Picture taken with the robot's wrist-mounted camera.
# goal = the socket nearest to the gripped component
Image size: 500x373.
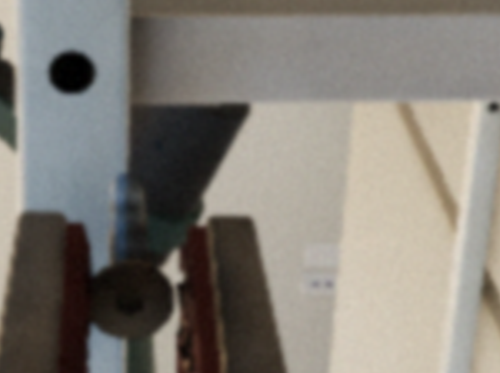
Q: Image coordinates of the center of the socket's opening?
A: (72, 72)
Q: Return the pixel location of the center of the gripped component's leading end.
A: (128, 186)
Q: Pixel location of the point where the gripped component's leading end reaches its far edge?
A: (127, 202)
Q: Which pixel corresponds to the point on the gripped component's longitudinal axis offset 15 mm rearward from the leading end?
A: (128, 249)
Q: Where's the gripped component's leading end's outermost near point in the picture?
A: (128, 169)
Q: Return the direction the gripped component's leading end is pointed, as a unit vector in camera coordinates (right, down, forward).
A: [-0.02, -0.32, 0.95]
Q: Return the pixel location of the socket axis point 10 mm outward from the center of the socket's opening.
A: (70, 104)
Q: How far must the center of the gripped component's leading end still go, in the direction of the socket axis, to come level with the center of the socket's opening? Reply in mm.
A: 8 mm
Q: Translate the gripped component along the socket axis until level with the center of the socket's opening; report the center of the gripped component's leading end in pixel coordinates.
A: (126, 157)
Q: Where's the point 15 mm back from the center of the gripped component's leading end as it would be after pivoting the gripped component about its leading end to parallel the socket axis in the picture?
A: (130, 246)
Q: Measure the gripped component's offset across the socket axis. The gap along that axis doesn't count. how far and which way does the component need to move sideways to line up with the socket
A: 7 mm left
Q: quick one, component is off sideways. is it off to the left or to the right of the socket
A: to the right
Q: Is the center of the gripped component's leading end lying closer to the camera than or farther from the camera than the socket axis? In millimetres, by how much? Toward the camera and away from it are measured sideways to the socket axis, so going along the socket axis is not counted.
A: 13 mm farther
